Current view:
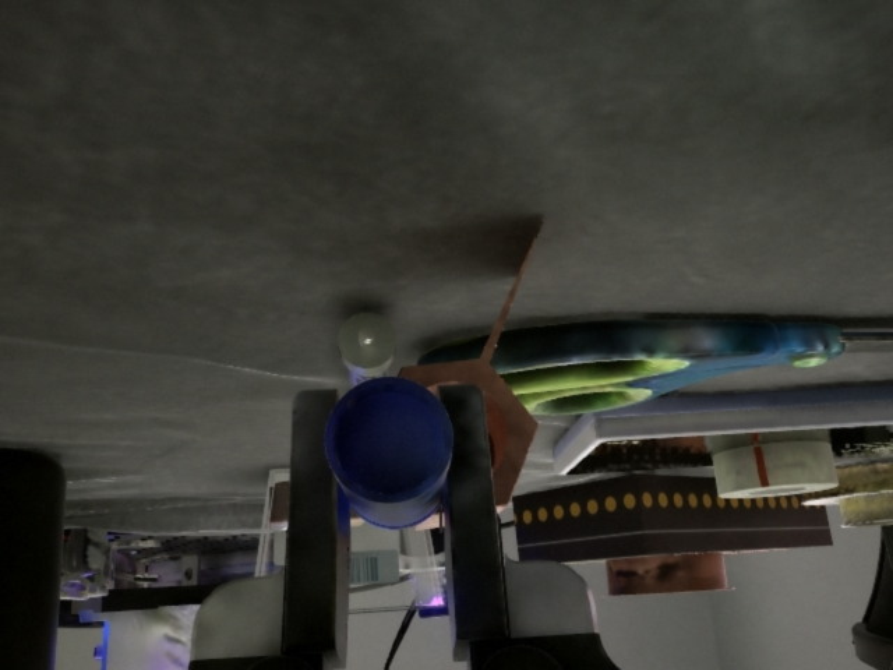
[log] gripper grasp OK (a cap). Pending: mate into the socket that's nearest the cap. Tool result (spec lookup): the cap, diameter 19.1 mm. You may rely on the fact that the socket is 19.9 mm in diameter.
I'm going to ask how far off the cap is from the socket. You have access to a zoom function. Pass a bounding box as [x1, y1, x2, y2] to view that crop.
[130, 320, 480, 670]
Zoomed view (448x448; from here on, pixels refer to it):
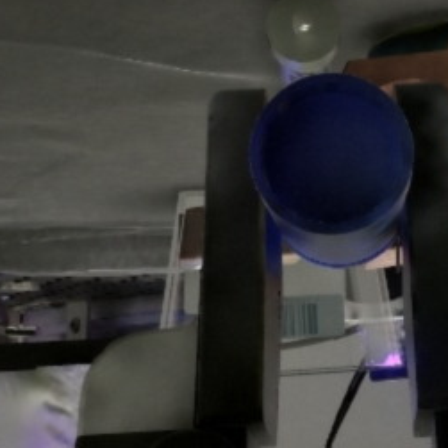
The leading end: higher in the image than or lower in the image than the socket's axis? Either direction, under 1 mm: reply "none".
lower
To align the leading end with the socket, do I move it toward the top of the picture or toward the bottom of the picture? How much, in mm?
7.8 mm up
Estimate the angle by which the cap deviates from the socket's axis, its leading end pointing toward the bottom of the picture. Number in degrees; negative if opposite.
0
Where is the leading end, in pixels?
(339, 198)
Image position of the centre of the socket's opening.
(414, 146)
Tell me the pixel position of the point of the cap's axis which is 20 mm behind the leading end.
(336, 174)
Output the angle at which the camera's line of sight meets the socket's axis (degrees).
11
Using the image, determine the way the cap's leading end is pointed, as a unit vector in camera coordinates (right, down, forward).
[-0.04, 0.31, 0.95]
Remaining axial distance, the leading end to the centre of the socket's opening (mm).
Unclear from nearly end-on: probably 0 to 13 mm. A side view would help.
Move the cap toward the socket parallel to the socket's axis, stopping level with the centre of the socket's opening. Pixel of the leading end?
(339, 201)
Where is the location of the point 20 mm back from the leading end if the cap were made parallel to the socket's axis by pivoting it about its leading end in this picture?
(339, 175)
